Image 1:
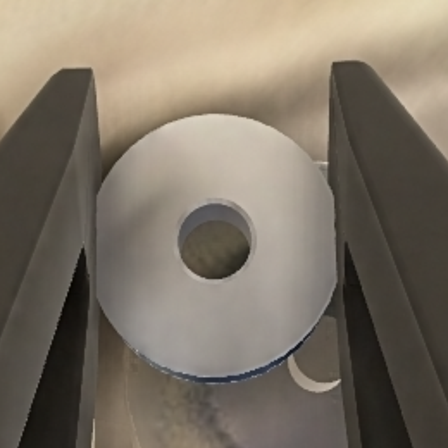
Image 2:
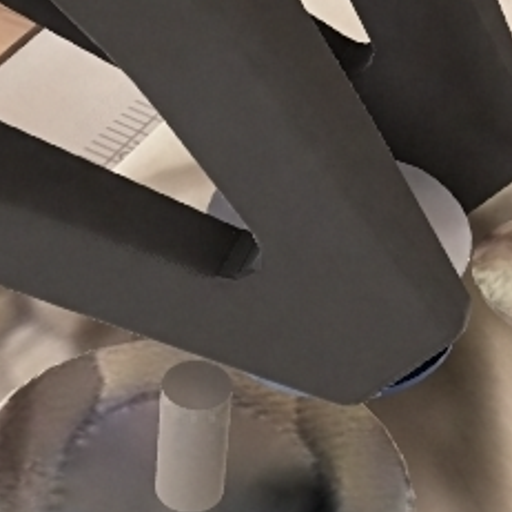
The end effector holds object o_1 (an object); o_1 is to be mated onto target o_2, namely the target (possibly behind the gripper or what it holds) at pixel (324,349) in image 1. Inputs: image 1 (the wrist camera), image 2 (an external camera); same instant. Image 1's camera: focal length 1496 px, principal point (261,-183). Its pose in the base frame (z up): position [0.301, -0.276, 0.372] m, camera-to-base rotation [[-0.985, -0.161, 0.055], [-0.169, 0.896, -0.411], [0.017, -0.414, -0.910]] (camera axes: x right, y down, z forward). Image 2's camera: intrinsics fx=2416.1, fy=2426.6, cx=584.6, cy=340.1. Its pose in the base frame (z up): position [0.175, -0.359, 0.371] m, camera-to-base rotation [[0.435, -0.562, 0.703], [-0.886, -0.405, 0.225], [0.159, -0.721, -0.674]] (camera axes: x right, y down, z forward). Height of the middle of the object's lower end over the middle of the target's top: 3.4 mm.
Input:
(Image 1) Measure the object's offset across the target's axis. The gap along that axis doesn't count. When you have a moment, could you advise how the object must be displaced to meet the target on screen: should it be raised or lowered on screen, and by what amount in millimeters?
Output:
Lowered, 7 mm

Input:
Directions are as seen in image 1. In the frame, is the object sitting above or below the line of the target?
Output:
Above

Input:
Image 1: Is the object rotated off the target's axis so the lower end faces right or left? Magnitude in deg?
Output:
0°
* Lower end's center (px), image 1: (216,255)
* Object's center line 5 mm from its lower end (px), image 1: (215,247)
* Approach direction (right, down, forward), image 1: [-0.02, 0.41, 0.91]
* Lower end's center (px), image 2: (330,308)
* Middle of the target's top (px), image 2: (197,384)
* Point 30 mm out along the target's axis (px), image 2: (218,85)
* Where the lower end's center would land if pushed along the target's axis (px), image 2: (326,338)
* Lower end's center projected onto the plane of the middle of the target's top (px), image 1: (216,261)

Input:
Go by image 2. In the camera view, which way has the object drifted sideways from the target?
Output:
To the right
